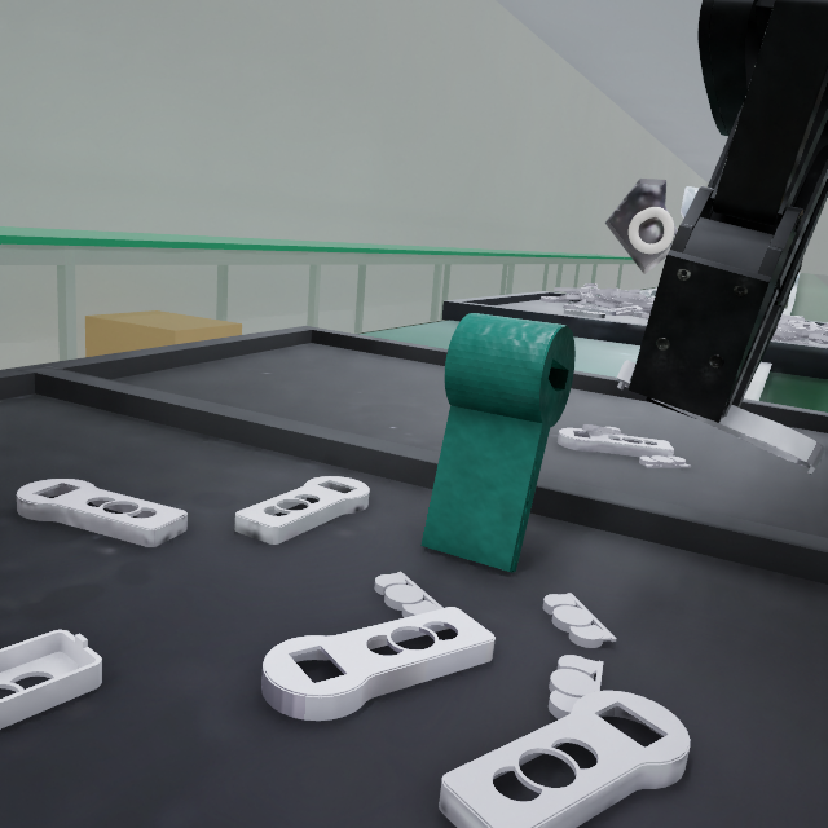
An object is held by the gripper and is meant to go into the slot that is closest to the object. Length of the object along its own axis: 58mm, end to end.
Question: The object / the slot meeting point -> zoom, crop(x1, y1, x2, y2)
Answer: crop(458, 110, 828, 480)
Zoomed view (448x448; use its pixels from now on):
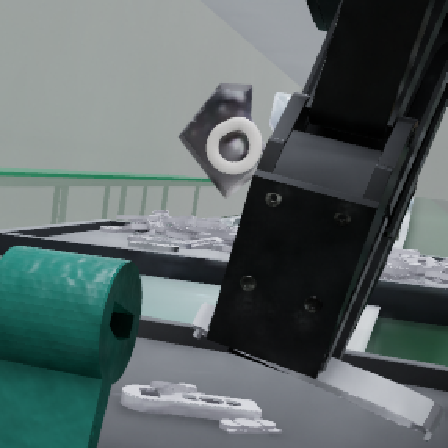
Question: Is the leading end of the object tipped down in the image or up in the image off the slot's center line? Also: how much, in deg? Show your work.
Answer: Leading end at [200, 322]
50 mm back along its center line: [401, 410]
If it were straight, that would be at [420, 357]
The difference has a component of 56.0 px down in the image
At about 4.43 px/mm, that's 56.0 / 4.43 = 12.6 mm
Its rear end leans asin(12.6 / 50) = 15° that way, so its leading end points up in the image
Answer: up, 15°
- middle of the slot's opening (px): [121, 323]
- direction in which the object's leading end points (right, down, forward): [-0.80, -0.42, 0.43]
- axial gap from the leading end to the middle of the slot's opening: 20.7 mm
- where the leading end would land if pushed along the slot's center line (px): [121, 309]
